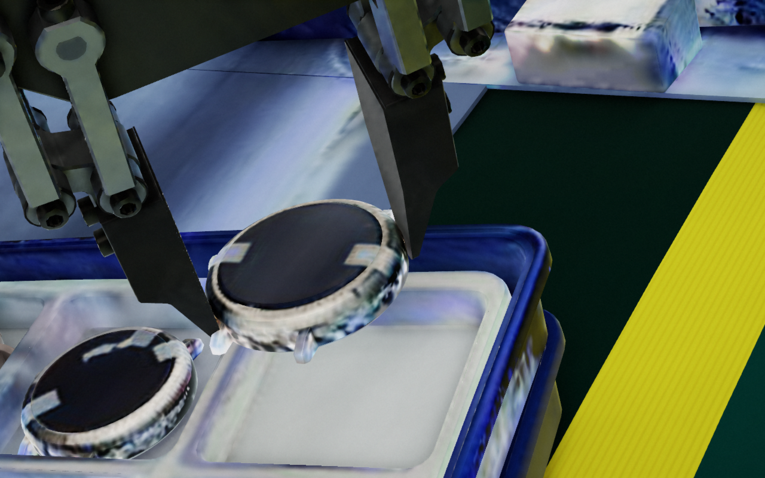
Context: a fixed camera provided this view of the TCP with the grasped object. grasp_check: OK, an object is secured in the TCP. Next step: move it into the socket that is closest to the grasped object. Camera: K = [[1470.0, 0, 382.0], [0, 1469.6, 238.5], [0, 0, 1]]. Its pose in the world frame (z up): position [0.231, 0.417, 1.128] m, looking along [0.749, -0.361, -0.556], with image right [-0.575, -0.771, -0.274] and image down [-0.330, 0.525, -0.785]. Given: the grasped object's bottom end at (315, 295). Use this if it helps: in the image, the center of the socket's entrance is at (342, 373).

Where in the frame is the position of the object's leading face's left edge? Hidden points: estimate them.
(226, 329)
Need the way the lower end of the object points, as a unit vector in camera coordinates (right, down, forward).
[0.26, 0.79, 0.56]
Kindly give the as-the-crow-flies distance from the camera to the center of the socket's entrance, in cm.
34.9 cm
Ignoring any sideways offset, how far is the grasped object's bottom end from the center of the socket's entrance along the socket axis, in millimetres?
25.4 mm
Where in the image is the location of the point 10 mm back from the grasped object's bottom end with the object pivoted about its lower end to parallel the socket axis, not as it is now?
(301, 260)
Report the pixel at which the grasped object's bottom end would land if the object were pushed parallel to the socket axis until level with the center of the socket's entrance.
(347, 377)
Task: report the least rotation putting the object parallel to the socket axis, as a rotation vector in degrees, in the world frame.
[0, 0, 0]
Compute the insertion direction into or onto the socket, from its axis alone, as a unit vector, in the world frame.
[0.00, 0.00, -1.00]
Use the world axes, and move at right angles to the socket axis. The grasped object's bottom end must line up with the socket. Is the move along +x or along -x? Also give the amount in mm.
+x, 2.5 mm
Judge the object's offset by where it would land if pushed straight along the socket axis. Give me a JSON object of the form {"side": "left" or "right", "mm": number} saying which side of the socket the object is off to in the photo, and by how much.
{"side": "right", "mm": 0.8}
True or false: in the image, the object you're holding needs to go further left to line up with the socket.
True
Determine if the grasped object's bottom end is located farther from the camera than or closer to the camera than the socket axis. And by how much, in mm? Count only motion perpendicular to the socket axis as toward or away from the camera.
closer, 2.4 mm
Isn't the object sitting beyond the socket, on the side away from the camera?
No
